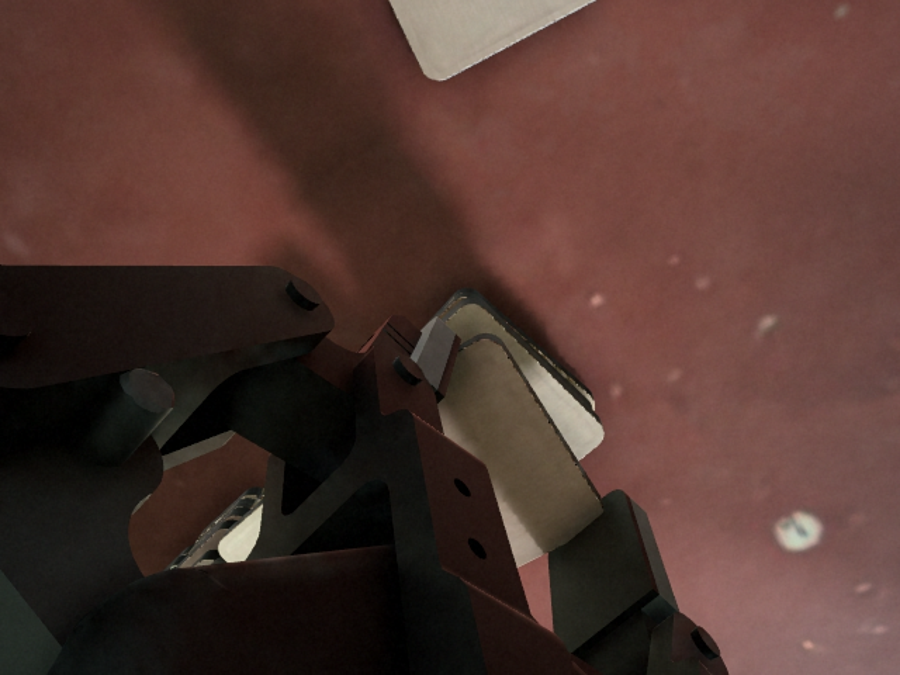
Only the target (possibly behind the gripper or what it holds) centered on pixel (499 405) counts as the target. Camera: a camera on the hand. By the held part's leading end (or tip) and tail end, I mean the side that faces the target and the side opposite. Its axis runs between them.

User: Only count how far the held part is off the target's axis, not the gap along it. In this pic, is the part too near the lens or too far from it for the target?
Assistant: Too far
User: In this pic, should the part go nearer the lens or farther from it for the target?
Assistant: Nearer
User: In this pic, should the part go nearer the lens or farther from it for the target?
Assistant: Nearer
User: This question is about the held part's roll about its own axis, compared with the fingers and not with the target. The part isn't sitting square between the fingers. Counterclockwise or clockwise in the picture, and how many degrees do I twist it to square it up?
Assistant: Counterclockwise, 14.2°
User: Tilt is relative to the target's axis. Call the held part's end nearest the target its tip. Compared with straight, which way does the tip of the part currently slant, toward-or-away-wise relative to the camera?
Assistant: Away from the camera
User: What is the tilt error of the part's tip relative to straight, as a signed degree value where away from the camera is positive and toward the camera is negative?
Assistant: +2.8°
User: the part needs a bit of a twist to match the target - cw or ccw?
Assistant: ccw
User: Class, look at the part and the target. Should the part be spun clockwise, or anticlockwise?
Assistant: anticlockwise
